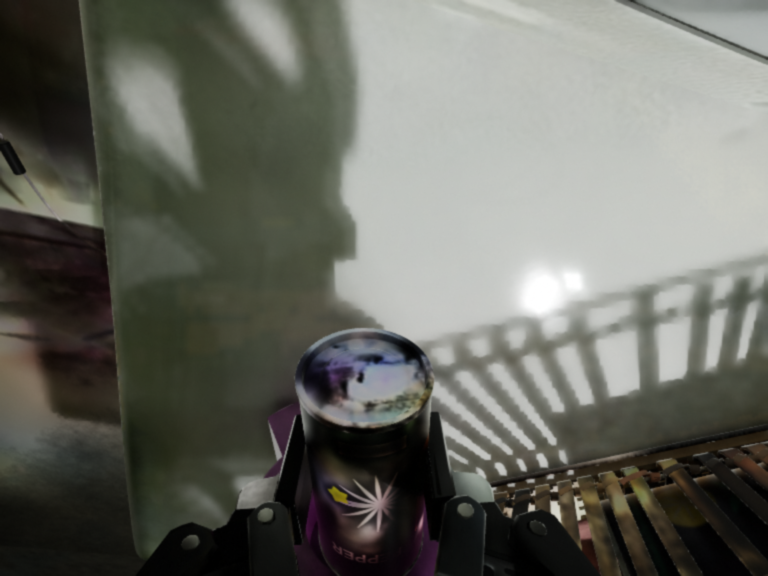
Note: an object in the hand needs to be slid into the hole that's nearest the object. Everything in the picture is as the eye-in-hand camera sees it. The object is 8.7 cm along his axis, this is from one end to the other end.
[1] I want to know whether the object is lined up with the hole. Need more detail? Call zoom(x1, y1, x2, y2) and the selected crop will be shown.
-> zoom(200, 276, 500, 576)
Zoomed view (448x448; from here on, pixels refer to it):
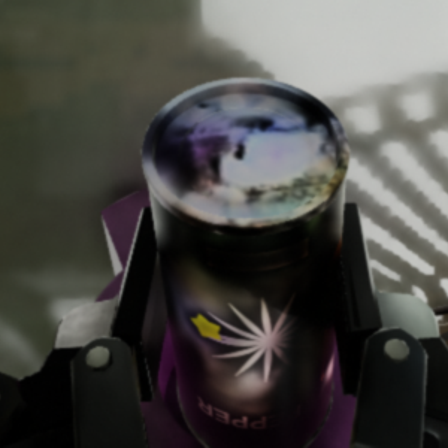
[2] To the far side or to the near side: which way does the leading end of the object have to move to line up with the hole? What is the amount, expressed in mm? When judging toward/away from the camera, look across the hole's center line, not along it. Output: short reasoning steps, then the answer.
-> Leading end at (255, 379), hole at (233, 364)
Gap along the axis ≈ 5.3 mm
Pushed straight in, it lands at (255, 389)
Its miss has a component of 26.1 px to the near side
Scale that way ≈ 3.62 px/mm
Offset = 26.1 / 3.62 = 7.2 mm
Answer: Far side, 7.2 mm
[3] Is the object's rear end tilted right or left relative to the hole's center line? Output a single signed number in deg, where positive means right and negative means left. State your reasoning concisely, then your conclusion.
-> Leading end at (255, 379)
50 mm back along its center line: (249, 262)
If it were straight, that would be at (254, 276)
The difference has a component of 3.8 px left
At about 4.34 px/mm, that's 3.8 / 4.34 = 0.9 mm
Its rear end leans asin(0.9 / 50) = 1° that way, so its leading end points right
Answer: -1
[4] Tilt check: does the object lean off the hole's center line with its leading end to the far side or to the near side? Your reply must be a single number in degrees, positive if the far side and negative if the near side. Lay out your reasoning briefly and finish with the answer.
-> If it were straight, the object would be seen about 25° from end-on
It's seen about 29° from end-on
Its rear end leans 29 - 25 = 4° to the far side, so its leading end points to the near side
Answer: -4
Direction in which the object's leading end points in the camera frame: [0.01, 0.83, 0.55]
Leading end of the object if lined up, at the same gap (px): (233, 354)
